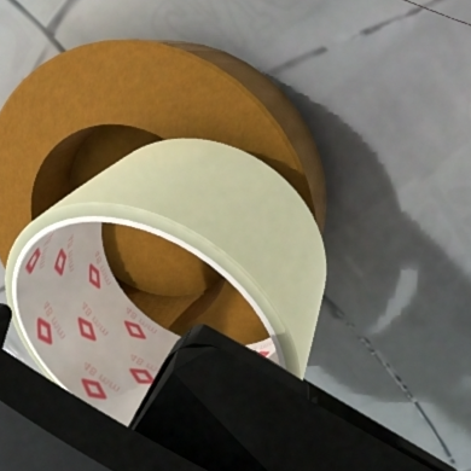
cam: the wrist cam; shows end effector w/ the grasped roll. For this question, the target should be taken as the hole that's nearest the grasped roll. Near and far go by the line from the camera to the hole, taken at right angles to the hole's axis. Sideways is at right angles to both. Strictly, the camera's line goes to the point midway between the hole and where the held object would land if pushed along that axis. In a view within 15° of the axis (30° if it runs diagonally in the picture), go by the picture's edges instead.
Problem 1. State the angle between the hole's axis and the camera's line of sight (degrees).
39 deg

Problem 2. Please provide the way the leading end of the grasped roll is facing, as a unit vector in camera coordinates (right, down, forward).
[0.32, -0.64, 0.70]

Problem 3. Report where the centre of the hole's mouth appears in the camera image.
(119, 237)

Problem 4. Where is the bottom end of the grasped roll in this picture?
(199, 260)

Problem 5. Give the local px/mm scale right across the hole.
2.6

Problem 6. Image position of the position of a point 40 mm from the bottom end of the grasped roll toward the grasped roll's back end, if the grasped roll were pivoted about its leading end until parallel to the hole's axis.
(149, 328)

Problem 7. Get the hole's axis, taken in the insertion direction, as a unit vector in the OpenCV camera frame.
[0.30, -0.58, 0.76]

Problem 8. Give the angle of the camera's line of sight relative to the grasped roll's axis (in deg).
38 deg

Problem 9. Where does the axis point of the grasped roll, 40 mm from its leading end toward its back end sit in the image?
(147, 336)

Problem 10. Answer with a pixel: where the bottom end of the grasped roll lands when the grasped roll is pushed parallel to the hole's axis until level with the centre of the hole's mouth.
(206, 251)

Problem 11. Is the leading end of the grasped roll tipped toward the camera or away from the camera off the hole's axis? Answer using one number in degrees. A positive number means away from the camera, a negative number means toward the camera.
-4
